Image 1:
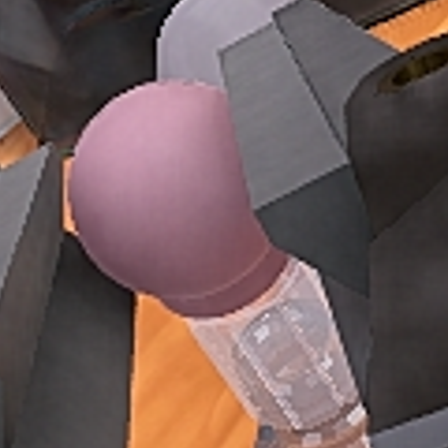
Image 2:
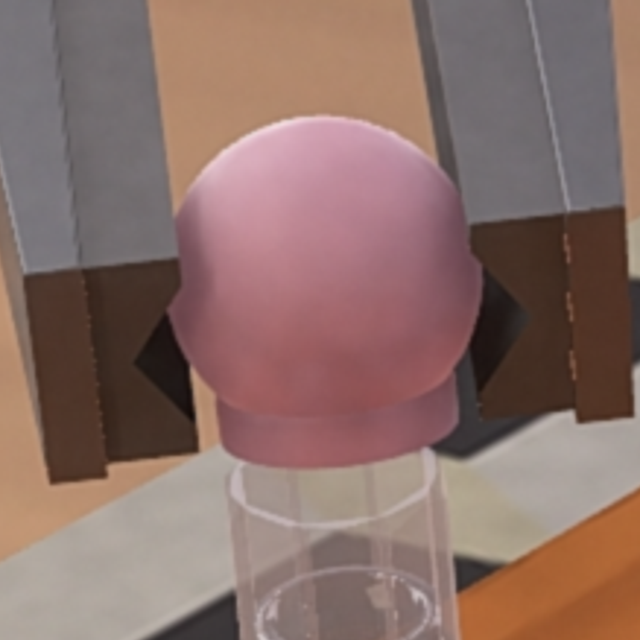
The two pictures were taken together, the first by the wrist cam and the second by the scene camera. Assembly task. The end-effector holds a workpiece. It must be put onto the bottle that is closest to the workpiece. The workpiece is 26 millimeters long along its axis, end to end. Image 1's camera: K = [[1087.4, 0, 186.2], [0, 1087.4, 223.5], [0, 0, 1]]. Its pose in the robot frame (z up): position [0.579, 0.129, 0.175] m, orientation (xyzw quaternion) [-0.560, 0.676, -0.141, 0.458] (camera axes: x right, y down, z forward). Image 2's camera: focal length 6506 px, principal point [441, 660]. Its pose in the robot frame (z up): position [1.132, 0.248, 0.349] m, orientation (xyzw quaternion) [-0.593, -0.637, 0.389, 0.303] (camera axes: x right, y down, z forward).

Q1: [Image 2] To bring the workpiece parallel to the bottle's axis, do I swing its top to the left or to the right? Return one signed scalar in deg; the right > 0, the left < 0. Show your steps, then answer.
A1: Lower end at [339, 430]
20 mm back along its center line: [314, 192]
If it were straight, that would be at [318, 208]
The difference has a component of 2.8 px to the left
At about 12.68 px/mm, that's 2.8 / 12.68 = 0.2 mm
Its top leans asin(0.2 / 20) = 1° that way, so its lower end points to the right
Answer: 1

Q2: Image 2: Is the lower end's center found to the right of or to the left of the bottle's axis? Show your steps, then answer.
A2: Lower end at [339, 430], bottle at [334, 475]
Gap along the axis ≈ 4.0 mm
Pushed straight on, it lands at [343, 474]
Its miss has a component of 9.4 px to the right
Scale that way ≈ 12.42 px/mm
Offset = 9.4 / 12.42 = 0.8 mm
Answer: right

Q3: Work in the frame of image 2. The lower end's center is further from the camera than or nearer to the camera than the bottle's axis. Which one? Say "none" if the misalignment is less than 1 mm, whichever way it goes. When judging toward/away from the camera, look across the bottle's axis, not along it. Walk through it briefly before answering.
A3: Image 2: lower end at [339, 430], bottle at [334, 475]
Image 1: lower end at [222, 255], bottle at [241, 274]
Let g be the gap along the axis, d the offset away from image 2's camera, and s the offset to the right in image 2
s ≈ 0.8 mm
In image 2 it looks 3.6 mm out along the axis: 0.87 g + 0.49 d = 3.6
In image 1 it looks 3.3 mm out along the axis: 0.8 g - 0.58 d + 0.12 s = 3.3
Solving: g = 4.1 mm, d = 0.1 mm
Answer: none

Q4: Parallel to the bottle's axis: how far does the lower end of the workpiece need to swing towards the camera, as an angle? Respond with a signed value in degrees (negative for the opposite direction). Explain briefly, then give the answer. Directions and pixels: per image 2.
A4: Lower end at [339, 430]
20 mm back along its center line: [314, 192]
If it were straight, that would be at [318, 208]
The difference has a component of 19.9 px further from the camera
At about 5.73 px/mm, that's 19.9 / 5.73 = 3.5 mm
Its top leans asin(3.5 / 20) = 10° that way, so its lower end points nearer to the camera
Answer: -10

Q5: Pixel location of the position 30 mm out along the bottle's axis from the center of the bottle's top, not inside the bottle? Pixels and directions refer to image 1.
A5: [124, 91]

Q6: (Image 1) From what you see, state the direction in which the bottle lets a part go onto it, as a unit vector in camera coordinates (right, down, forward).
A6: [0.46, 0.70, 0.54]

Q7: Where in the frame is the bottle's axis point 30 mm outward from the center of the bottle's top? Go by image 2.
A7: [302, 142]

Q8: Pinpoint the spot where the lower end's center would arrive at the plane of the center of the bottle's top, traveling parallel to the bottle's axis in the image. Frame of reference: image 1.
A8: [236, 277]
